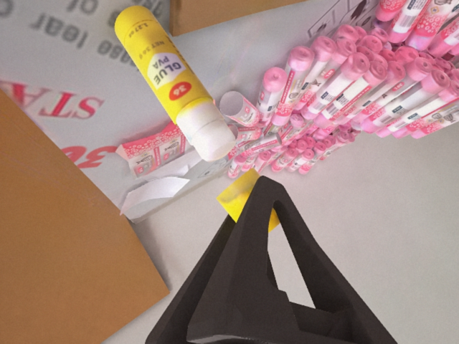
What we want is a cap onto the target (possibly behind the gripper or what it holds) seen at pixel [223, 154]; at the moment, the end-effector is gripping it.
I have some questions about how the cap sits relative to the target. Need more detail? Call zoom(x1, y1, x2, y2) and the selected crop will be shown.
zoom(200, 120, 330, 250)
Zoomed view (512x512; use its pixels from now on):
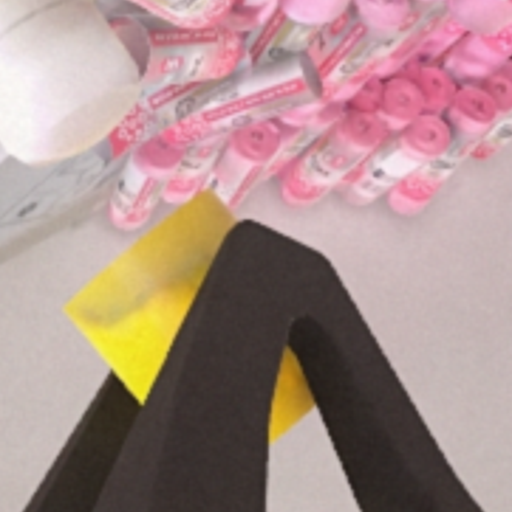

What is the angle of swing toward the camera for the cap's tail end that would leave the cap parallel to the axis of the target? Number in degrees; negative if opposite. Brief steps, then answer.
If it were straight, the cap would be seen about 82° from end-on
It's seen about 87° from end-on
Its tail end leans 87 - 82 = 5° away from the camera, so its leading end points toward the camera
Answer: 5

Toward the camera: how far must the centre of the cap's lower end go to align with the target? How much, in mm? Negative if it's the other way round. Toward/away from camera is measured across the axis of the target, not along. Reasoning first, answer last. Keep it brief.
Leading end at (137, 248), target at (91, 135)
Gap along the axis ≈ 15.1 mm
Pushed straight on, it lands at (75, 159)
Its miss has a component of 10.6 px away from the camera
Scale that way ≈ 1.9 px/mm
Offset = 10.6 / 1.9 = 5.6 mm
Answer: 5.6

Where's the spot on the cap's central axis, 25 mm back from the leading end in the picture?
(258, 392)

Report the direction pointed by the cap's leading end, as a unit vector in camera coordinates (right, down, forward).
[-0.64, -0.76, 0.10]

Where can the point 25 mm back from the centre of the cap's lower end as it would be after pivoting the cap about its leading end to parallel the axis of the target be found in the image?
(244, 404)
